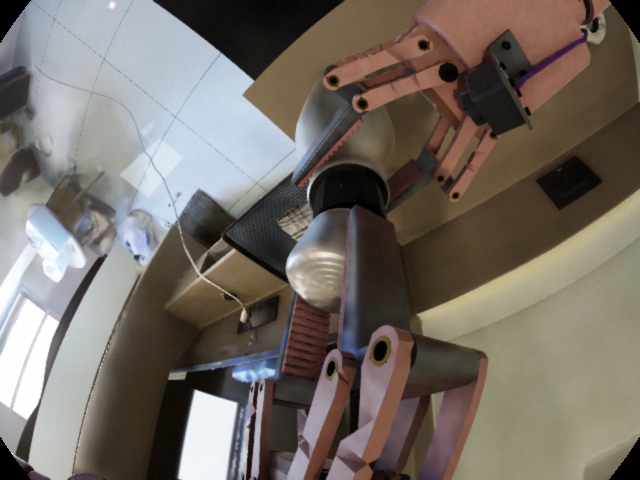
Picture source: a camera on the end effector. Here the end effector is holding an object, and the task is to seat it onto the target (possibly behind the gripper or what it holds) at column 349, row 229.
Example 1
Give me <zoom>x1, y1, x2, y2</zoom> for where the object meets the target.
<zoom>270, 160, 430, 320</zoom>
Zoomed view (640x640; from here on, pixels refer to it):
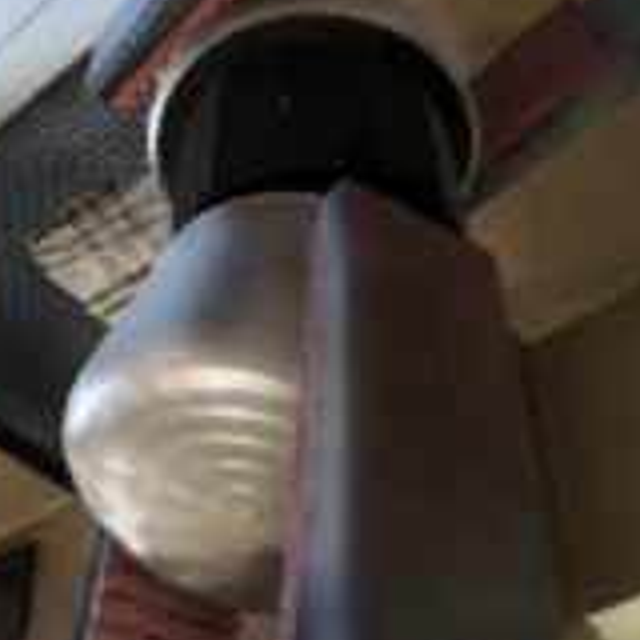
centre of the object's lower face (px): (316, 336)
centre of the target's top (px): (319, 279)
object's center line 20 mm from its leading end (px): (276, 449)
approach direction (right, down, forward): [0.06, -0.71, 0.70]
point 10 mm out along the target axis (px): (321, 335)
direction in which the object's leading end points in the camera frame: [0.31, -0.64, 0.70]
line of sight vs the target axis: 43°
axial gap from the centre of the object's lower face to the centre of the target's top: 6.0 mm
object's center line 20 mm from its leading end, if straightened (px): (320, 461)
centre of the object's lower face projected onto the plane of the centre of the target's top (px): (315, 303)

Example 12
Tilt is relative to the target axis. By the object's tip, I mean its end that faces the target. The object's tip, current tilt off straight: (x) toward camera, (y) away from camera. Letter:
y

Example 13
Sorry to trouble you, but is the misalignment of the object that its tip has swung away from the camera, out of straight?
Yes

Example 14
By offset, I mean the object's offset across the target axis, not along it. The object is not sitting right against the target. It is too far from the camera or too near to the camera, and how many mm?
Too far from the camera, by 4.3 mm.

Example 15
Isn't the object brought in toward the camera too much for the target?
No

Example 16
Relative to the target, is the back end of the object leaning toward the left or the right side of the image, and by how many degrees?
Toward the left side, 15 degrees
